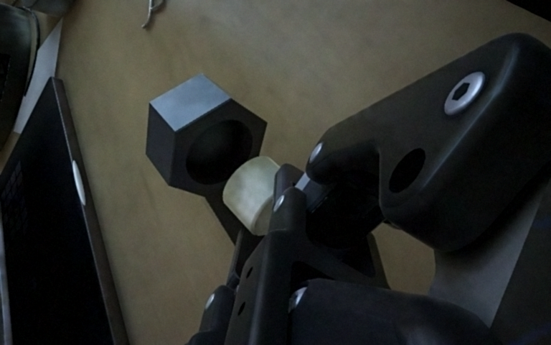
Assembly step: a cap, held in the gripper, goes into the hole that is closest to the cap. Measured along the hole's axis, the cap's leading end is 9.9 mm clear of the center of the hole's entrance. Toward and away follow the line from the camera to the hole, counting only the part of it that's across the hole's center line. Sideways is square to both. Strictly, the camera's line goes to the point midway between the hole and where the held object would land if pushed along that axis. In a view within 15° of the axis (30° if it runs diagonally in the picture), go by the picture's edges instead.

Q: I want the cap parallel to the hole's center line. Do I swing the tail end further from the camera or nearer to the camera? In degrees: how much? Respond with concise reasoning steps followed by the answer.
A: Leading end at (249, 182)
10 mm back along its center line: (264, 197)
If it were straight, that would be at (263, 196)
The difference has a component of 2.0 px further from the camera
At about 1.48 px/mm, that's 2.0 / 1.48 = 1.4 mm
Its tail end leans asin(1.4 / 10) = 8° that way, so its leading end points nearer to the camera
Final answer: Nearer, 8°

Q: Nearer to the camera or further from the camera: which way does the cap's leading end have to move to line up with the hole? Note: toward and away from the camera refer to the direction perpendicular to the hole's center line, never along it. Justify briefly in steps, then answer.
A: Leading end at (249, 182), hole at (220, 153)
Gap along the axis ≈ 9.9 mm
Pushed straight in, it lands at (236, 168)
Its miss has a component of 21.8 px further from the camera
Scale that way ≈ 1.68 px/mm
Offset = 21.8 / 1.68 = 13.0 mm
Final answer: Nearer
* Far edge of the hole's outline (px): (238, 171)
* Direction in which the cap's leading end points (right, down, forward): [-0.64, -0.59, 0.48]
